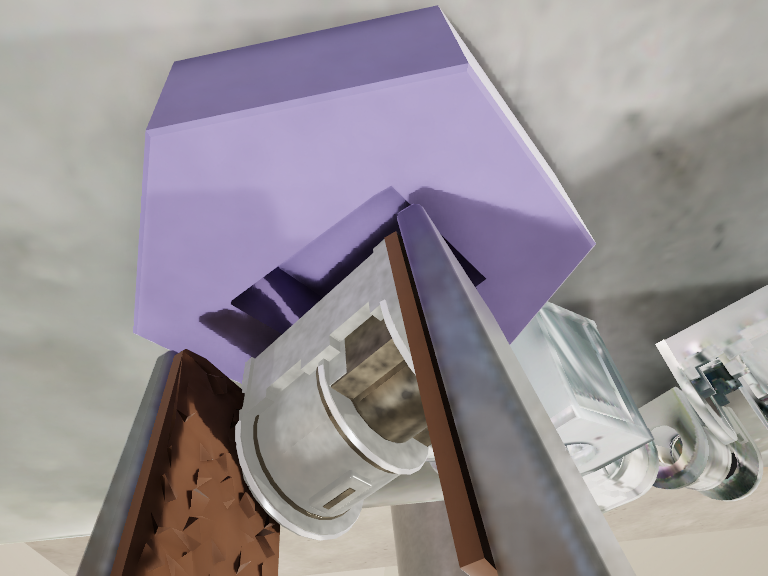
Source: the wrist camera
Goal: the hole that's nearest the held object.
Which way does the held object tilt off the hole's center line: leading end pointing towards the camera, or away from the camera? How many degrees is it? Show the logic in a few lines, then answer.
Leading end at [366, 343]
20 mm back along its center line: [376, 427]
If it were straight, that would be at [377, 441]
The difference has a component of 11.5 px towards the camera
At about 3.03 px/mm, that's 11.5 / 3.03 = 3.8 mm
Its back end leans asin(3.8 / 20) = 11° that way, so its leading end points away from the camera
Final answer: Away, 11°
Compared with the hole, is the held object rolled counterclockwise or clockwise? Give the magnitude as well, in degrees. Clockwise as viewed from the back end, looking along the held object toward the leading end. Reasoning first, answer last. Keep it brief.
Across its leading end, its midline runs from [302, 396] to [439, 284]
Matched to the hole, that would run from [298, 393] to [443, 288]
So it's rolled about 4° counterclockwise
Final answer: Counterclockwise, 4°
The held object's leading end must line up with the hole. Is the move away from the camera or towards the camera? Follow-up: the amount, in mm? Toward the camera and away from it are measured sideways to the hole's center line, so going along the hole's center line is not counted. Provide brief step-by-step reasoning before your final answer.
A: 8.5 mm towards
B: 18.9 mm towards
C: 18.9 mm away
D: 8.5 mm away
Leading end at [366, 343], hole at [360, 291]
Gap along the axis ≈ 5.6 mm
Pushed straight in, it lands at [364, 321]
Its miss has a component of 29.7 px away from the camera
Scale that way ≈ 3.49 px/mm
Offset = 29.7 / 3.49 = 8.5 mm
Final answer: A
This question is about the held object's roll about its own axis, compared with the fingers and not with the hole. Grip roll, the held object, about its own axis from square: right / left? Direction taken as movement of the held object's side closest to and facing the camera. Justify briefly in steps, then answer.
Across its leading end, its midline runs from [302, 396] to [439, 284]
Square in the fingers, that would run from [288, 386] to [451, 297]
So it's rolled about 12° left
Final answer: Left
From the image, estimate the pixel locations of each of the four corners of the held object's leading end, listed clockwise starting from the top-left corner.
[245, 362], [384, 237], [487, 325], [352, 425]
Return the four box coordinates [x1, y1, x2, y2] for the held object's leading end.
[245, 237, 487, 425]
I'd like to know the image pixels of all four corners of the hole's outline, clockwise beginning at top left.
[228, 303], [388, 183], [488, 280], [340, 367]
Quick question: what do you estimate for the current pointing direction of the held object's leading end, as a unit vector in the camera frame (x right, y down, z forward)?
[-0.10, -0.57, 0.81]
